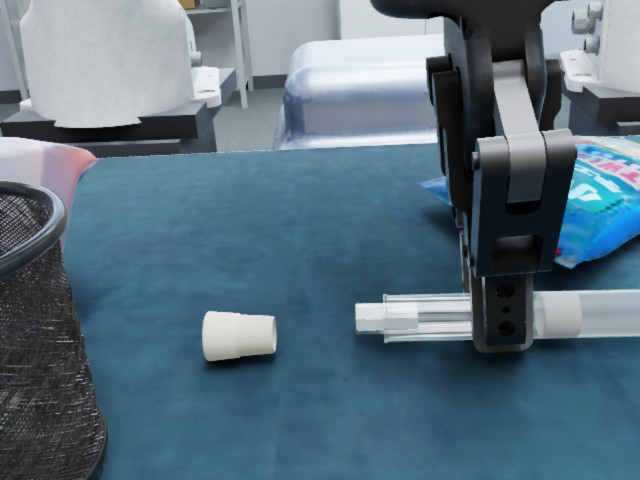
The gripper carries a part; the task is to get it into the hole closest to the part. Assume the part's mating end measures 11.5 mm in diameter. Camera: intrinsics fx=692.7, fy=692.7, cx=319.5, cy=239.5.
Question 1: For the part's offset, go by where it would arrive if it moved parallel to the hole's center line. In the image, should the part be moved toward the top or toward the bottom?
Bottom
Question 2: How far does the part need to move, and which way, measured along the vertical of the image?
5.3 mm toward the bottom
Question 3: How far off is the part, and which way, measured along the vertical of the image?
5.3 mm toward the top
